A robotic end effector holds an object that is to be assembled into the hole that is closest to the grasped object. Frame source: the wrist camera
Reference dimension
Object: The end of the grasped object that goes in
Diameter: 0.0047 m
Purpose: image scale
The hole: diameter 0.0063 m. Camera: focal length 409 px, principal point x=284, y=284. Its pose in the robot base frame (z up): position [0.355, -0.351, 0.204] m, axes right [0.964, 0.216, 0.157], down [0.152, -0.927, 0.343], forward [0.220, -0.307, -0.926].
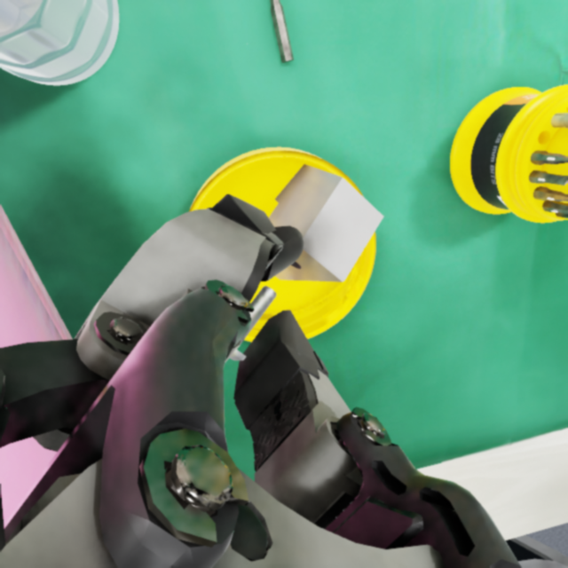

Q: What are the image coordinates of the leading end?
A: x=271, y=289
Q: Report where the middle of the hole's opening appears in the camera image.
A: x=292, y=263
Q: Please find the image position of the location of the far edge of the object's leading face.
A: x=270, y=290
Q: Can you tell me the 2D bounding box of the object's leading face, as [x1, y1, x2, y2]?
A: [264, 284, 277, 294]
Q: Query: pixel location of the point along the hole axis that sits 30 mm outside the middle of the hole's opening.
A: x=239, y=344
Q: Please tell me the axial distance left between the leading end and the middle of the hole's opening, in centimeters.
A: 1.17 cm
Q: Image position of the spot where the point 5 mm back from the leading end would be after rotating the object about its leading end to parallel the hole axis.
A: x=261, y=303
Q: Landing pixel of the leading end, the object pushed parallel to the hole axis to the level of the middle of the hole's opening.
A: x=292, y=257
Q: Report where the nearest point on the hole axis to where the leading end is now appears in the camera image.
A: x=272, y=293
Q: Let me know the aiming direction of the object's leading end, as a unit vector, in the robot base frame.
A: [0.49, 0.80, -0.36]
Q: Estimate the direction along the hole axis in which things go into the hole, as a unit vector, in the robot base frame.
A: [0.43, 0.81, -0.39]
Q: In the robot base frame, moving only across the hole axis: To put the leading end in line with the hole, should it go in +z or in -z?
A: -z
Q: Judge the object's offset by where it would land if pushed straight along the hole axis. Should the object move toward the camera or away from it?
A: away
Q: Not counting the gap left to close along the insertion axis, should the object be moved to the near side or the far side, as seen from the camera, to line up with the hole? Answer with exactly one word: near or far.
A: far
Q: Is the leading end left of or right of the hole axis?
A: Left
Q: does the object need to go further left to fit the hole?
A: no
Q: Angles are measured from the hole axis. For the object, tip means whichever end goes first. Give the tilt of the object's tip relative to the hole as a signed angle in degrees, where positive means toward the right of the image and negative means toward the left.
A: +4°
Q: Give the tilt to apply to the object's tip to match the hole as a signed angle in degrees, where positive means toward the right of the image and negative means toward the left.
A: -4°
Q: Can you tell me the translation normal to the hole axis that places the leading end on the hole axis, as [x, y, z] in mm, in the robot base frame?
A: [1.5, -2.6, -3.7]
